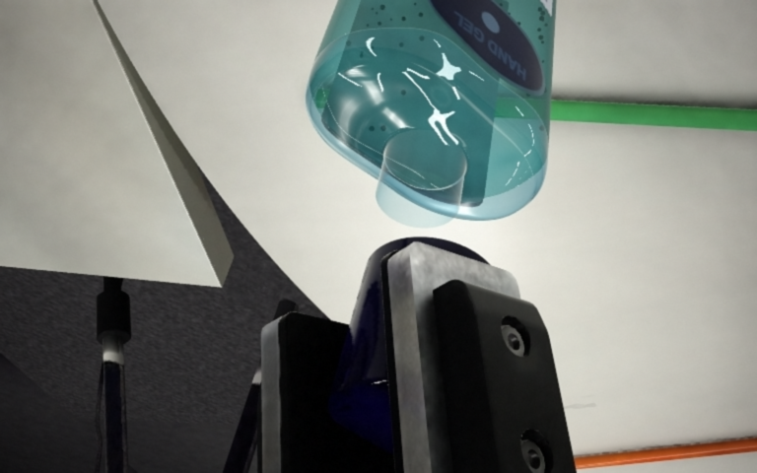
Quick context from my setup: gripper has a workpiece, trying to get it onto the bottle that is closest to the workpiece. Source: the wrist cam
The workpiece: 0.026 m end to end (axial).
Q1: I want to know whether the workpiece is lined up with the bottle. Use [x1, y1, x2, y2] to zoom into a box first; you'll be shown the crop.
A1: [330, 100, 650, 420]
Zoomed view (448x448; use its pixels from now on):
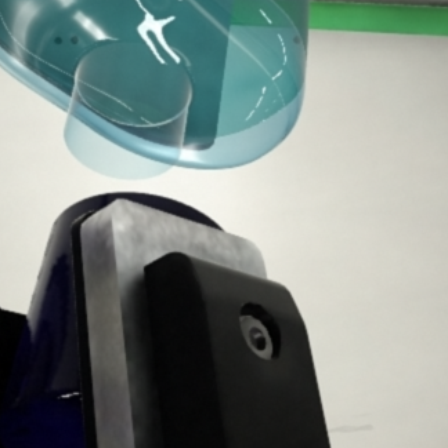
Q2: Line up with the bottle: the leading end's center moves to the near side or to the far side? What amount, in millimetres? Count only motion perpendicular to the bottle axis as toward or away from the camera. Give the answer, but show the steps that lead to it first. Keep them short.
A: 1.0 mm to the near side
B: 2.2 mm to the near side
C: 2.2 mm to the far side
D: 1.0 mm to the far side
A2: Leading end at (143, 252), bottle at (135, 84)
Gap along the axis ≈ 24.9 mm
Pushed straight on, it lands at (169, 102)
Its miss has a component of 11.6 px to the far side
Scale that way ≈ 5.34 px/mm
Offset = 11.6 / 5.34 = 2.2 mm
Answer: B
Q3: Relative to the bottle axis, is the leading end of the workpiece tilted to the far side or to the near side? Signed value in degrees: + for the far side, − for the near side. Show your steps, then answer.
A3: Leading end at (143, 252)
10 mm back along its center line: (129, 322)
If it were straight, that would be at (130, 323)
The difference has a component of 0.6 px to the near side
At about 4.79 px/mm, that's 0.6 / 4.79 = 0.1 mm
Its tail end leans asin(0.1 / 10) = 1° that way, so its leading end points to the far side
Answer: 1
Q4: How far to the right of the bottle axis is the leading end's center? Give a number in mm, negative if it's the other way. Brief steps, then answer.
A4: Leading end at (143, 252), bottle at (135, 84)
Gap along the axis ≈ 24.9 mm
Pushed straight on, it lands at (169, 102)
Its miss has a component of 36.6 px right
Scale that way ≈ 7.63 px/mm
Offset = 36.6 / 7.63 = 4.8 mm
Answer: 4.8
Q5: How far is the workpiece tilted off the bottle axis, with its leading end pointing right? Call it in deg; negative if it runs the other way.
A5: 1
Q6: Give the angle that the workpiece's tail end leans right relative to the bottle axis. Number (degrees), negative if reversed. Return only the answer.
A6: -1
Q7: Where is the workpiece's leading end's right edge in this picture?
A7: (237, 271)
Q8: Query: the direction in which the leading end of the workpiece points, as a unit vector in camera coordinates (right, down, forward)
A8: [0.19, -0.75, 0.63]
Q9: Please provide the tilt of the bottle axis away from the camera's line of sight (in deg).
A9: 45 degrees
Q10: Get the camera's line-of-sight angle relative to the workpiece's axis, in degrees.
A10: 53 degrees
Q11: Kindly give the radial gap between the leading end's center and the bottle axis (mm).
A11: 5.3 mm
